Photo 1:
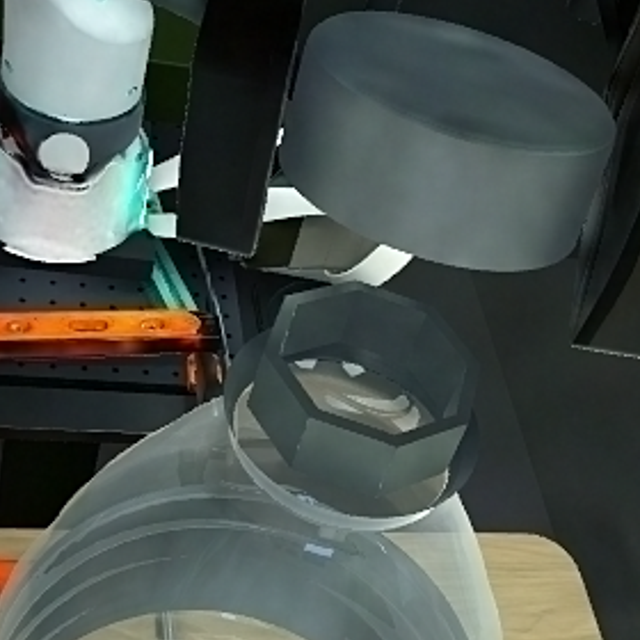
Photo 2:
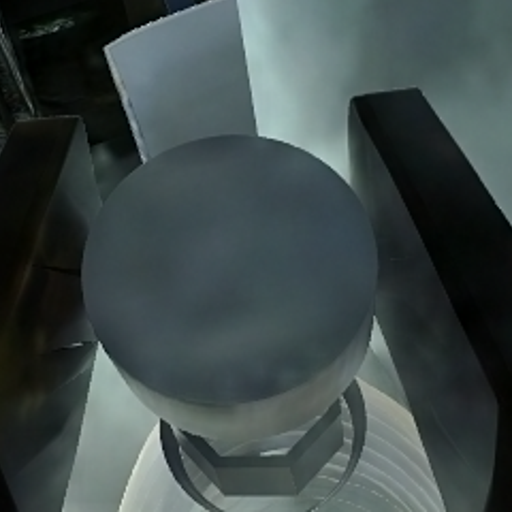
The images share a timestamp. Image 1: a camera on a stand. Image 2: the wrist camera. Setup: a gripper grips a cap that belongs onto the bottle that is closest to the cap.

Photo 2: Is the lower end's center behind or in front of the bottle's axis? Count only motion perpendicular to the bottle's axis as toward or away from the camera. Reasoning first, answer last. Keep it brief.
Photo 2: lower end at (236, 300), bottle at (252, 382)
Photo 1: lower end at (429, 191), bottle at (375, 358)
Let g be the gap along the axis, d the offset away from photo 2's camera, and s the offset to the right in photo 2
s ≈ 0.4 mm
In photo 2 it looks 8.1 mm out along the axis: 0.5 g + 0.87 d = 8.1
In photo 1 it looks 15.7 mm out along the axis: 0.73 g - 0.65 d - 0.19 s = 15.7
Solving: g = 19.8 mm, d = -2.1 mm
So: in front
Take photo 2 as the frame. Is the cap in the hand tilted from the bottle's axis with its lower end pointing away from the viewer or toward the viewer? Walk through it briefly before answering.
Lower end at (236, 300)
10 mm back along its center line: (226, 256)
If it were straight, that would be at (221, 238)
The difference has a component of 16.8 px toward the viewer
At about 8.2 px/mm, that's 16.8 / 8.2 = 2.0 mm
Its tail end leans asin(2.0 / 10) = 12° that way, so its lower end points away from the viewer
So: away
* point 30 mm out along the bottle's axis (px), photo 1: (472, 112)
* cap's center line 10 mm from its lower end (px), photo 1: (462, 88)
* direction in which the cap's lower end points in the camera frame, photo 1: [-0.29, 0.81, 0.51]
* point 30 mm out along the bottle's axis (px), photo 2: (213, 222)
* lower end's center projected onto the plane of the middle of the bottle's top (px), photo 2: (259, 396)
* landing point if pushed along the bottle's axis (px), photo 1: (371, 343)
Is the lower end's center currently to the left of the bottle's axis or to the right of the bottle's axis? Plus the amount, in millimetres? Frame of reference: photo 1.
1.0 mm left
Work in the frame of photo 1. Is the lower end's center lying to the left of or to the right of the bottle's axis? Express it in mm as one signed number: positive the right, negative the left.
-1.0
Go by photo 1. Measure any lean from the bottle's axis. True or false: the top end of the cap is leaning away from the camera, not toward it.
True
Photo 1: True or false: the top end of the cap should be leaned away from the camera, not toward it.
False
